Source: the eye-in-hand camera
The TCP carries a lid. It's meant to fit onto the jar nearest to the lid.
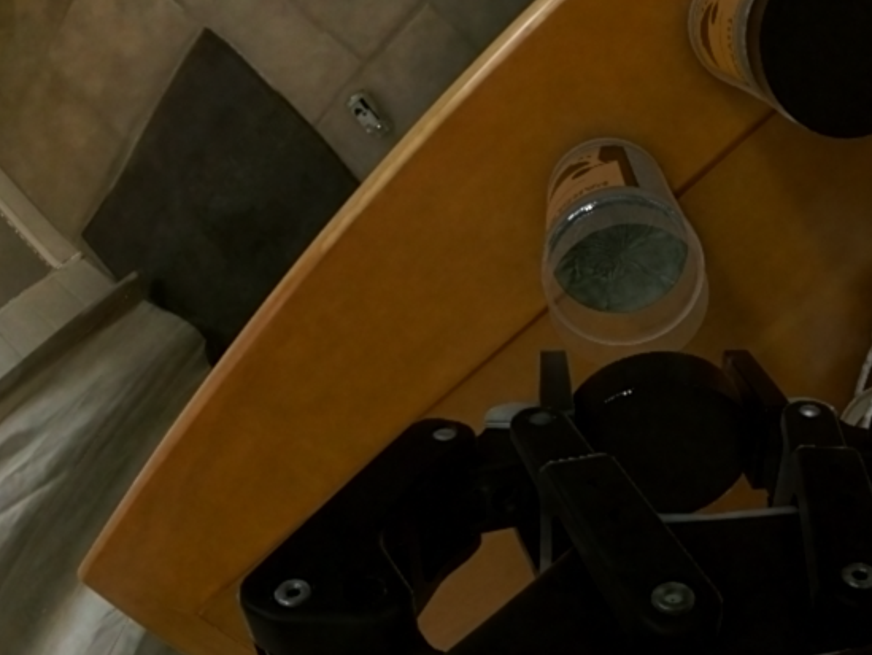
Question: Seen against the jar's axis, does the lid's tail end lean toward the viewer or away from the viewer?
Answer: away
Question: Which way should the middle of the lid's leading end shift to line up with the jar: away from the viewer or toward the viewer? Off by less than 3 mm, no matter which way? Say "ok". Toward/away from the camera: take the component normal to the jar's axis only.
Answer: toward
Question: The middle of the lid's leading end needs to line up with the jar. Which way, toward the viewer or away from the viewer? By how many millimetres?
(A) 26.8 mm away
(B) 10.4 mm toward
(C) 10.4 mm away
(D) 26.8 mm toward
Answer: D
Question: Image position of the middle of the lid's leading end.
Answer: (652, 425)
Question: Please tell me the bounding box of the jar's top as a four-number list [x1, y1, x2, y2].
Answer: [541, 196, 704, 347]
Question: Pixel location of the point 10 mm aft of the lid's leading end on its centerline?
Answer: (658, 453)
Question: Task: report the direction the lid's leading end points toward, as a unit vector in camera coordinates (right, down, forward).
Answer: [0.00, -0.46, 0.89]
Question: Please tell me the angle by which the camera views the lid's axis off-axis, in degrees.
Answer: 42
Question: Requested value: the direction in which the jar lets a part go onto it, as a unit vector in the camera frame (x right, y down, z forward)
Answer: [0.02, -0.41, 0.91]
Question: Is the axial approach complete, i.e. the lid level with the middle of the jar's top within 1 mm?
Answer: no
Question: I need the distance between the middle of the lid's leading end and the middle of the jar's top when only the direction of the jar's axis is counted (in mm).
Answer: 30.3
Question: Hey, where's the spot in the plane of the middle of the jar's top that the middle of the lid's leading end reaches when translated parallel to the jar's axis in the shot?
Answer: (640, 360)
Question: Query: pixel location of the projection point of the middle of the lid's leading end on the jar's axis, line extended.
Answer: (635, 332)
